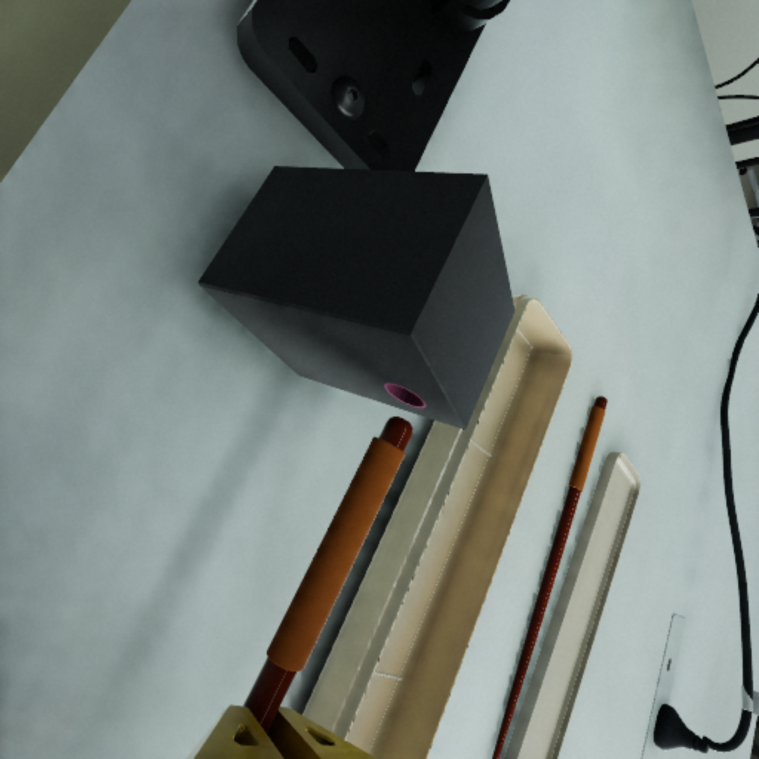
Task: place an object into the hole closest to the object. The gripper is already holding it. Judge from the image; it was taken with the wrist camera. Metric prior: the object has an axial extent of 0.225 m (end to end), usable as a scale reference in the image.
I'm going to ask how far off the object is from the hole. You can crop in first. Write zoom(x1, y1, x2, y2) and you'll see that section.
zoom(310, 300, 540, 530)
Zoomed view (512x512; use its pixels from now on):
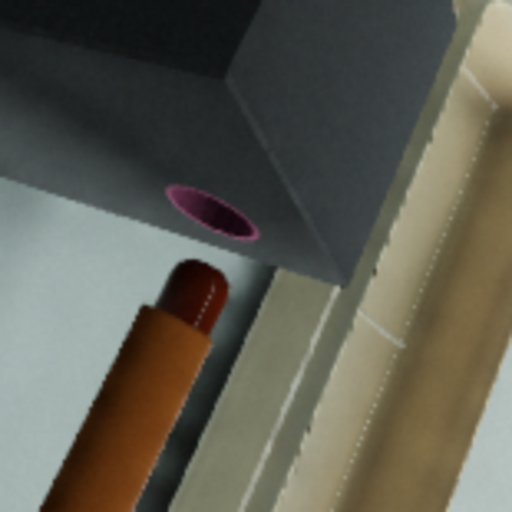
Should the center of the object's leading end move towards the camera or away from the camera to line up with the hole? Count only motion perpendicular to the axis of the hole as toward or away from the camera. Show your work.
Leading end at [208, 266], hole at [212, 213]
Gap along the axis ≈ 6.7 mm
Pushed straight in, it lands at [231, 215]
Its miss has a component of 6.7 px towards the camera
Scale that way ≈ 2.36 px/mm
Offset = 6.7 / 2.36 = 2.8 mm
So: Away
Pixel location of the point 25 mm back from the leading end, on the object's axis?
[107, 469]
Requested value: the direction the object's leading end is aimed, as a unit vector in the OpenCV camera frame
[0.45, -0.85, 0.27]
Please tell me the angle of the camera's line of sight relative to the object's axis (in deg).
77°
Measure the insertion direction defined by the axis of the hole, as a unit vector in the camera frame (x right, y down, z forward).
[0.42, -0.86, 0.28]
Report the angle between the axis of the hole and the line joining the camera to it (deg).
74°
